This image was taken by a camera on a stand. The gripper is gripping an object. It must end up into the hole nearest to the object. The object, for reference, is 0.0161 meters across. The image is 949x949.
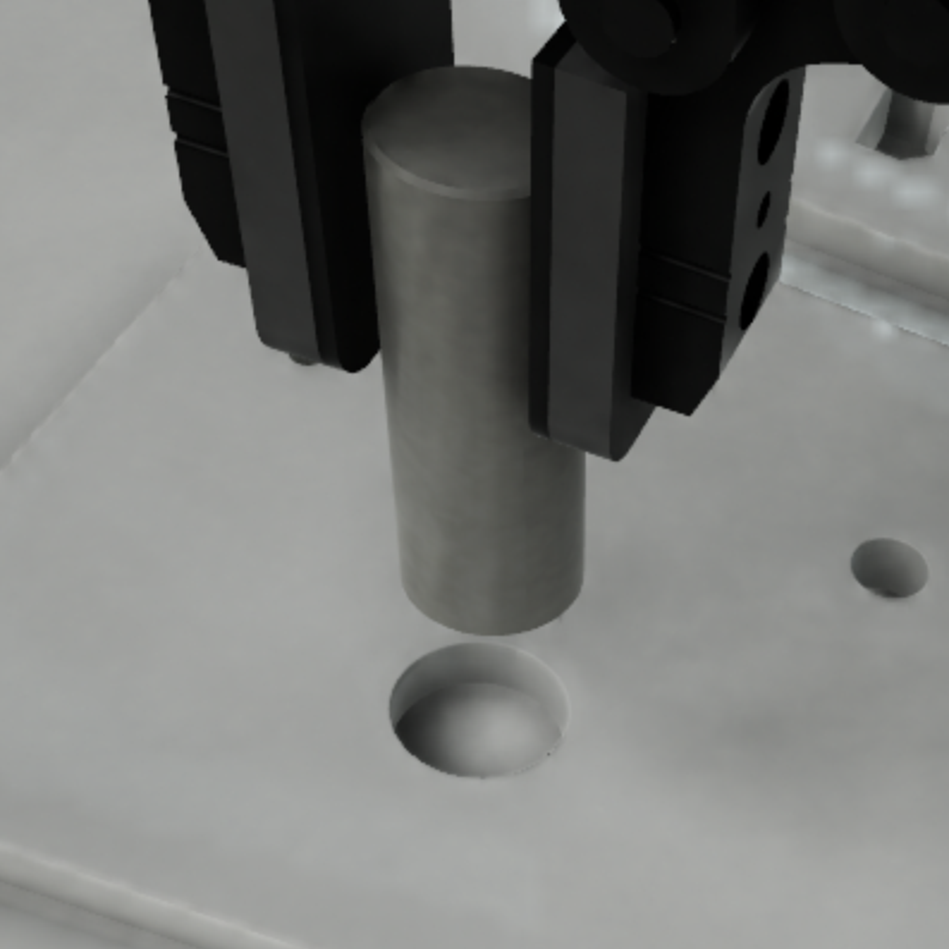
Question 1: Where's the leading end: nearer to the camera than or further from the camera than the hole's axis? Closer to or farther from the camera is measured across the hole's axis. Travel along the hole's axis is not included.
Nearer
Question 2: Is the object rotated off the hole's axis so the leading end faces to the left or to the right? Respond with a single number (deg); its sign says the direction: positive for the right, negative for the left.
3
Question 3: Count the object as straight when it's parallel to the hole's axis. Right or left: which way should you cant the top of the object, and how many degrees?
Right, 3 degrees
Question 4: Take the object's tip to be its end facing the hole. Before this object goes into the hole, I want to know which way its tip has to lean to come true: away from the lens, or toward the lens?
Away from the lens
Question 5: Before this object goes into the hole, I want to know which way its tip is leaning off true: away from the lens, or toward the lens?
Toward the lens
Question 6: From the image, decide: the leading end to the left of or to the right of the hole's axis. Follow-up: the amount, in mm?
Right, 1 mm
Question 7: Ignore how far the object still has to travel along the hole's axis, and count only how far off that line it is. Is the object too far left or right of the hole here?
right
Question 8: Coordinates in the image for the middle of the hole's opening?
x=480, y=707
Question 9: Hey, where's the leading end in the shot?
x=493, y=573
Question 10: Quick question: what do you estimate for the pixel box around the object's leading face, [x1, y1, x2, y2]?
[400, 510, 583, 639]
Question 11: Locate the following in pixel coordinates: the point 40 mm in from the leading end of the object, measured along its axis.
x=480, y=228
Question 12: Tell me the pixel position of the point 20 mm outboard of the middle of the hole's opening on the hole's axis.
x=485, y=582
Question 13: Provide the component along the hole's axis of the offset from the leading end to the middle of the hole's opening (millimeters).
25 mm
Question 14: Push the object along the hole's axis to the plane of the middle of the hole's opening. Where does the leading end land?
x=485, y=735
